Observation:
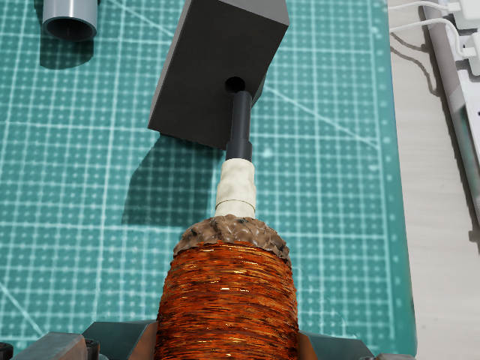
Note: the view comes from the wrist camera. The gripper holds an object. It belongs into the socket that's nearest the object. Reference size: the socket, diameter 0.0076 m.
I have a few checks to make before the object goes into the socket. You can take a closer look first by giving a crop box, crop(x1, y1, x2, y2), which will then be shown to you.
crop(180, 50, 280, 150)
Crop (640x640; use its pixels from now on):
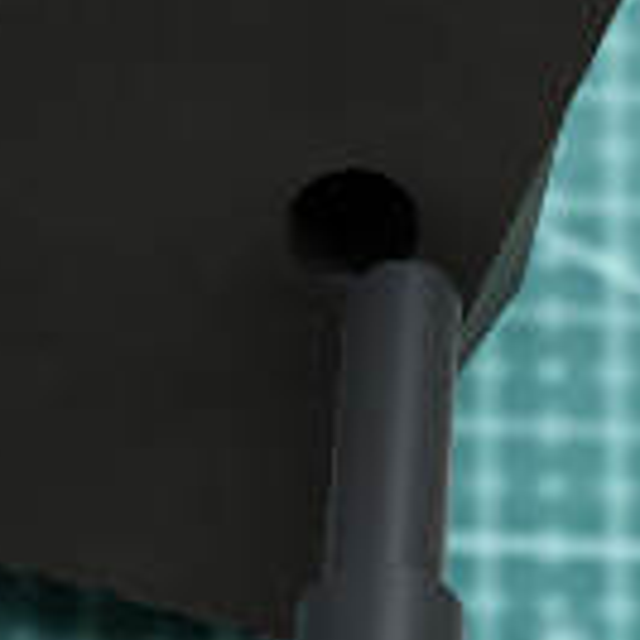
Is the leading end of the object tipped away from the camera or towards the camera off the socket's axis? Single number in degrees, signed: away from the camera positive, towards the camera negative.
-13
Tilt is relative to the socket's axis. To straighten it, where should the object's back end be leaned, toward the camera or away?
It should be leaned toward the camera.
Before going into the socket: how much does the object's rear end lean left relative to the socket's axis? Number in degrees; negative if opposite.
5
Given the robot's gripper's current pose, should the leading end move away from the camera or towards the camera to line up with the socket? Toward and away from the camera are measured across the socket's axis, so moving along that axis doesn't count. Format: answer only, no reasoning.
towards
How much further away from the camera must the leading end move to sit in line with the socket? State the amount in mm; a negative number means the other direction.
-2.7
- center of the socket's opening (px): (352, 227)
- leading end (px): (404, 291)
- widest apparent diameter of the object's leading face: 114 px
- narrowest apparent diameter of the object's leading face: 78 px
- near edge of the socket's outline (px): (350, 169)
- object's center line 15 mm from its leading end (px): (390, 498)
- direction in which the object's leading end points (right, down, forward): [0.05, -0.83, 0.56]
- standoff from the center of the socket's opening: 2.4 mm
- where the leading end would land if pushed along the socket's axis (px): (402, 267)
